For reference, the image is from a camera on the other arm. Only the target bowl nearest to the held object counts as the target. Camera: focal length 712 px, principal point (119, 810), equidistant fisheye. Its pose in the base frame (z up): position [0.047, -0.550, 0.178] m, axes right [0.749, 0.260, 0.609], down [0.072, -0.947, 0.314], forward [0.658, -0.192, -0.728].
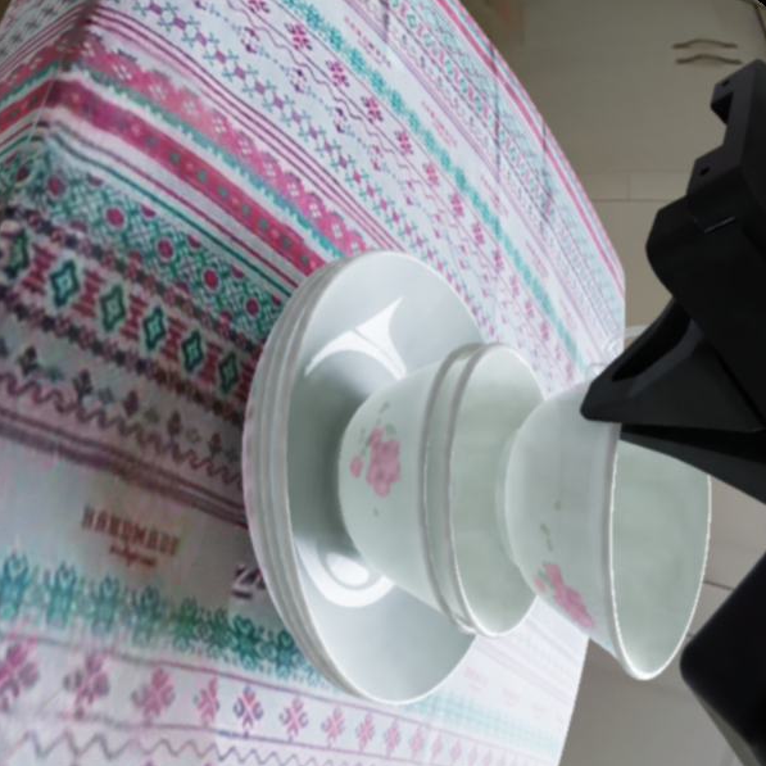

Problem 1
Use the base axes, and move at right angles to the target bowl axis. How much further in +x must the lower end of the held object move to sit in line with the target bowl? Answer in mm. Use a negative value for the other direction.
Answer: -7.4
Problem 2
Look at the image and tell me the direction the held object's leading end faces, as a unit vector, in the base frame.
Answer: [0.14, 0.06, -0.99]
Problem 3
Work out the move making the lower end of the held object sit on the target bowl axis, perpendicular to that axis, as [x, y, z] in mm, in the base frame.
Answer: [-7.4, -2.2, 0.0]
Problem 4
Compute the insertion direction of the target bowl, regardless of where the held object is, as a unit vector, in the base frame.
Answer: [0.00, 0.00, -1.00]
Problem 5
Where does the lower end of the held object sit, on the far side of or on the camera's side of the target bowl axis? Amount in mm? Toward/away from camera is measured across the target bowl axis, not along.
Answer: far side, 7.7 mm
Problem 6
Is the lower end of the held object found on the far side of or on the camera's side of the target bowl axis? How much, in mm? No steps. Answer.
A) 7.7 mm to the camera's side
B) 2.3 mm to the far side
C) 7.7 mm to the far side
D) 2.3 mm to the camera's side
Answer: C
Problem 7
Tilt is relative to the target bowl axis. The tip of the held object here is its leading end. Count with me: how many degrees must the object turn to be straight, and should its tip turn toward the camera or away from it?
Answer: 9 degrees, toward the camera.
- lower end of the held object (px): (532, 498)
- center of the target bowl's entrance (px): (512, 493)
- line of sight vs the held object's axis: 61 degrees
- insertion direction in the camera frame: [-0.61, -0.31, 0.73]
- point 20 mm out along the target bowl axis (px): (564, 499)
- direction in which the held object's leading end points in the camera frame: [-0.48, -0.36, 0.80]
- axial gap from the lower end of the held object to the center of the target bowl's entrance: 4.9 mm
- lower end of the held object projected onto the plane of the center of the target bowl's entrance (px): (520, 496)
